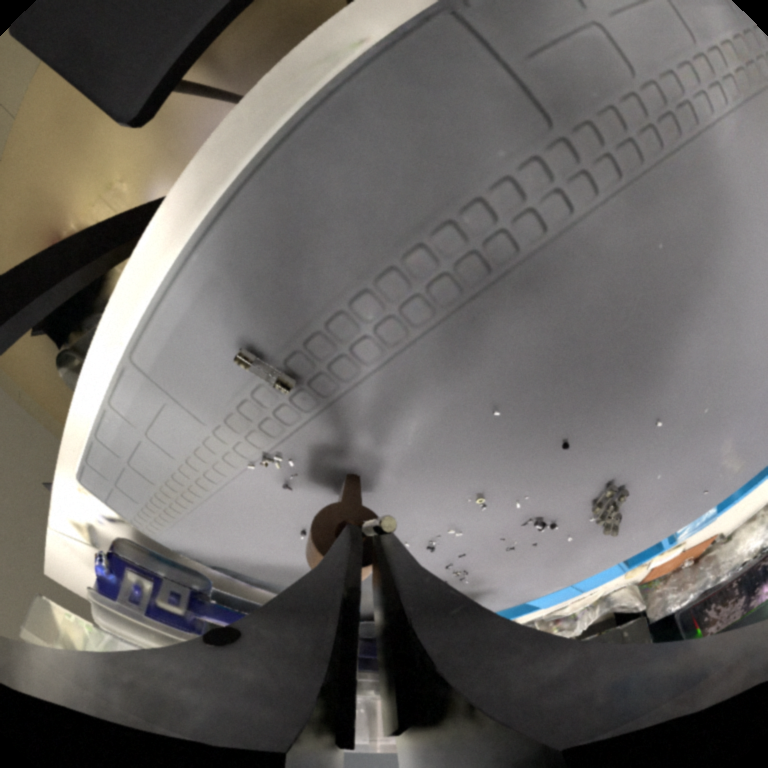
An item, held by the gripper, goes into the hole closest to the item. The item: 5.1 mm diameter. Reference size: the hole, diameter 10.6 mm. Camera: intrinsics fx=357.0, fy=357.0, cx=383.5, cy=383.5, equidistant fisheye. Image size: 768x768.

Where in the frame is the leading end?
(363, 529)

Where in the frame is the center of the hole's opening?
(350, 533)

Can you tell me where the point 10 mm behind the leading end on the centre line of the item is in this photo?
(375, 527)

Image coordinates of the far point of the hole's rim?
(355, 522)

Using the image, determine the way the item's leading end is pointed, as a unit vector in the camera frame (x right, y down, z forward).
[-0.39, 0.44, 0.81]

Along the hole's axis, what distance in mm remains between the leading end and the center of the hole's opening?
11 mm

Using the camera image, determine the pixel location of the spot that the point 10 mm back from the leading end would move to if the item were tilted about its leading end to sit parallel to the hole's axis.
(371, 513)

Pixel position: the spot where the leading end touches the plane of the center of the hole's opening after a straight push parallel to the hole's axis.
(356, 544)

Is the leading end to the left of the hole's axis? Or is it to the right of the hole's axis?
right

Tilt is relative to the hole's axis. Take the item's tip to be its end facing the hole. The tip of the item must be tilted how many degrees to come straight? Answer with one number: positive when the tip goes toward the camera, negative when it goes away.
+19°

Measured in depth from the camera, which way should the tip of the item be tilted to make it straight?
Toward the camera

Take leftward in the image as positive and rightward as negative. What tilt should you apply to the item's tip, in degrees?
-15°

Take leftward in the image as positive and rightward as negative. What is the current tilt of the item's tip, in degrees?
15°

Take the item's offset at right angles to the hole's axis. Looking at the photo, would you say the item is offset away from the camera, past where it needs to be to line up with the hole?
No

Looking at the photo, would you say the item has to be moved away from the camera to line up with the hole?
Yes

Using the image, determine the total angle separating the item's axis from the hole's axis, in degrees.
24 deg
